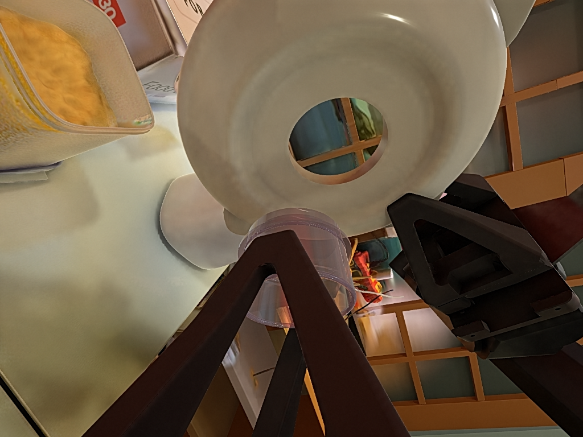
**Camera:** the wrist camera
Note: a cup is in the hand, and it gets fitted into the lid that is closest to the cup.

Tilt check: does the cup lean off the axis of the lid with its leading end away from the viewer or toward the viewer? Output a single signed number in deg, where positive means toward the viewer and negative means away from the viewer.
-1
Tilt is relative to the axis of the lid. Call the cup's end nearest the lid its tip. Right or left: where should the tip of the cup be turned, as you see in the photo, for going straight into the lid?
left
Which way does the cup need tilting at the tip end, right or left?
Left
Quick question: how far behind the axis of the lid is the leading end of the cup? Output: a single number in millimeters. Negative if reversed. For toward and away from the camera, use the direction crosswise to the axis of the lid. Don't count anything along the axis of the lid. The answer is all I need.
+19.5
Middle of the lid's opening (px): (339, 154)
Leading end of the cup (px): (294, 240)
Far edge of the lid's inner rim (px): (344, 222)
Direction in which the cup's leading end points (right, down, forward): [-0.02, -0.73, 0.68]
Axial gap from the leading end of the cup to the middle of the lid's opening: 27.8 mm
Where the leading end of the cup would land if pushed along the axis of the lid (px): (291, 196)
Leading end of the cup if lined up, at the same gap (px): (352, 198)
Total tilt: 2°
